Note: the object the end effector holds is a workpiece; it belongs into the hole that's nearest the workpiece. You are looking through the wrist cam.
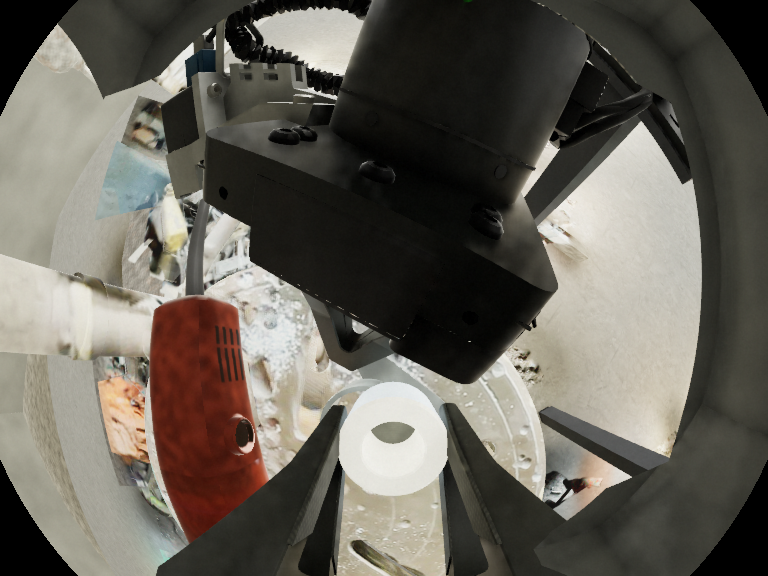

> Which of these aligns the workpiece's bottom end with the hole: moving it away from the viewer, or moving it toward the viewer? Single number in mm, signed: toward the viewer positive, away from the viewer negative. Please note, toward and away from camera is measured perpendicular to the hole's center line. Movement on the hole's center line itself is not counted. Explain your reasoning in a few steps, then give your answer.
Leading end at [392, 421], hole at [364, 430]
Gap along the axis ≈ 1.6 mm
Pushed straight in, it lands at [393, 420]
Its miss has a component of 18.5 px toward the viewer
Scale that way ≈ 2.2 px/mm
Offset = 18.5 / 2.2 = 8.4 mm
Answer: -8.4
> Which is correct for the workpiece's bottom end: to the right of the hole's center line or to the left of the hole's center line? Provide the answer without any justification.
Right
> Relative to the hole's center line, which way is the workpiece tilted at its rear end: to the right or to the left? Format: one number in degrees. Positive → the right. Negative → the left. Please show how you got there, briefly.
Leading end at [392, 421]
30 mm back along its center line: [393, 448]
If it were straight, that would be at [387, 448]
The difference has a component of 5.6 px to the right
At about 3.21 px/mm, that's 5.6 / 3.21 = 1.7 mm
Its rear end leans asin(1.7 / 30) = 3° that way, so its leading end points to the left
Answer: 3
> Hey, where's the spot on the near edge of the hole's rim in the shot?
[377, 393]
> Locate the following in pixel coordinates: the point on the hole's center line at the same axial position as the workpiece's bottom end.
[363, 431]
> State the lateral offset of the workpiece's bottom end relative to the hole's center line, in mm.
13.0 mm
